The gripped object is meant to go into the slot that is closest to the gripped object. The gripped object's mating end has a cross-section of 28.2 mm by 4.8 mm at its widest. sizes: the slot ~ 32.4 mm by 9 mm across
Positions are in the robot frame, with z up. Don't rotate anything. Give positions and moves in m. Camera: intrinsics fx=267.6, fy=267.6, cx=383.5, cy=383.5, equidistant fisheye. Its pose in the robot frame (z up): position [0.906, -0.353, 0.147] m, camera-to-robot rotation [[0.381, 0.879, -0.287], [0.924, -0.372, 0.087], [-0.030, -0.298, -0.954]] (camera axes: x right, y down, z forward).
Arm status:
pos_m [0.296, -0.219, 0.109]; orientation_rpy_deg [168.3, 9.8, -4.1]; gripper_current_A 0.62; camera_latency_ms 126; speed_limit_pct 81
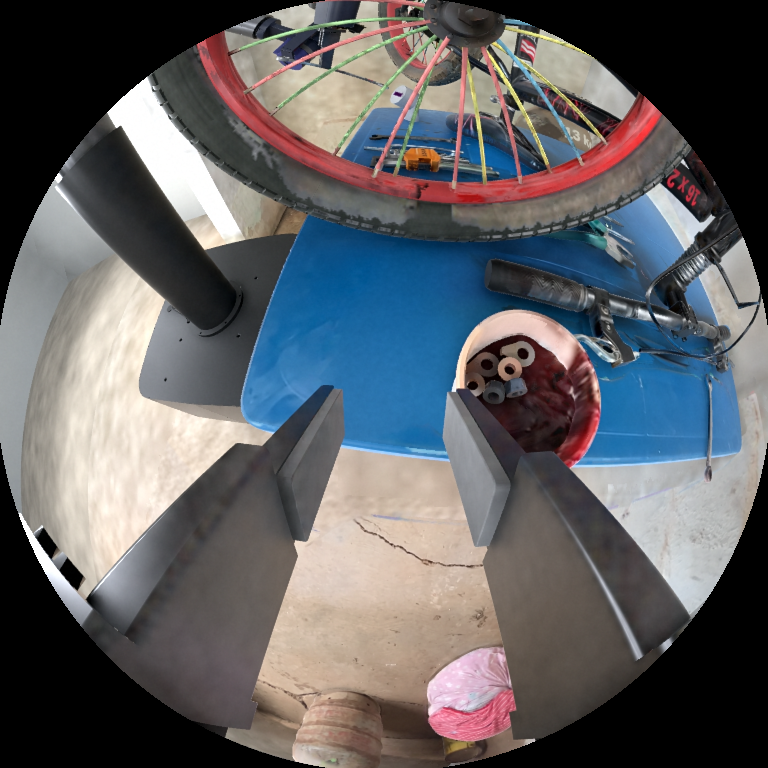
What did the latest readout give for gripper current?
0.62 A
